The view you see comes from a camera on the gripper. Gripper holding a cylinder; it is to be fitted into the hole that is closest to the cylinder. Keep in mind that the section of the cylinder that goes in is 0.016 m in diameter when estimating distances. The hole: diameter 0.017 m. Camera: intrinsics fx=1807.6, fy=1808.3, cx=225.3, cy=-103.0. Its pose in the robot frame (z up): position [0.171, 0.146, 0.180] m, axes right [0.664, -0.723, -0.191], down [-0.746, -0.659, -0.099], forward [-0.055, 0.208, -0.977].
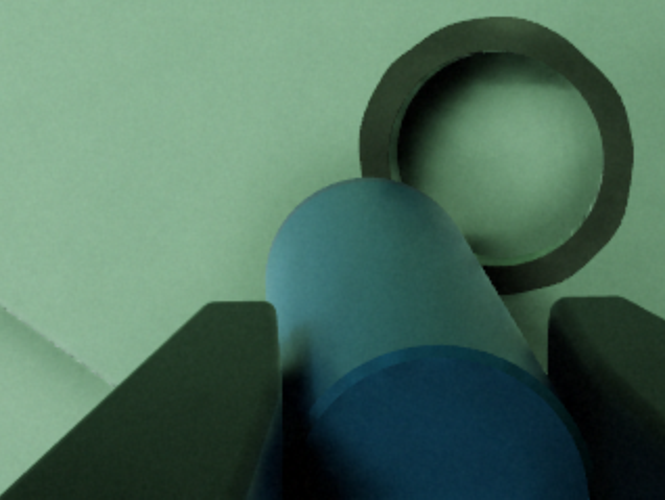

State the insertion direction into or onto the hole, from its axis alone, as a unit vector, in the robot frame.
[0.00, 0.00, -1.00]
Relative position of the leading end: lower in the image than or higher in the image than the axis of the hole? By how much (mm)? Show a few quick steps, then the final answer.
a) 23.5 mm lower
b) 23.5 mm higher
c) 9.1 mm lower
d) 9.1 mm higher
Leading end at (368, 279), hole at (494, 158)
Gap along the axis ≈ 5.7 mm
Pushed straight in, it lands at (376, 271)
Its miss has a component of 115.0 px down in the image
Scale that way ≈ 12.62 px/mm
Offset = 115.0 / 12.62 = 9.1 mm
Final answer: c
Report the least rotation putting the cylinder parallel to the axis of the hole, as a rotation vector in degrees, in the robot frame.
[-12, -2, 0]
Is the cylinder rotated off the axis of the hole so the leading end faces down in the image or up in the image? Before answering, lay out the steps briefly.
Leading end at (368, 279)
30 mm back along its center line: (403, 390)
If it were straight, that would be at (312, 331)
The difference has a component of 57.7 px down in the image
At about 16.72 px/mm, that's 57.7 / 16.72 = 3.5 mm
Its rear end leans asin(3.5 / 30) = 7° that way, so its leading end points up in the image
Final answer: Up
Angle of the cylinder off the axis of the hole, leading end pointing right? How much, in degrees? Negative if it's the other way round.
-10
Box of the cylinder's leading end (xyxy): [265, 176, 471, 381]
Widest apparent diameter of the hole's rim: 220 px
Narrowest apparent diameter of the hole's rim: 212 px
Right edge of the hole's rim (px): (604, 159)
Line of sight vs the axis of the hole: 4 degrees
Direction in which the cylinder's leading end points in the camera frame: [0.01, -0.01, 1.00]
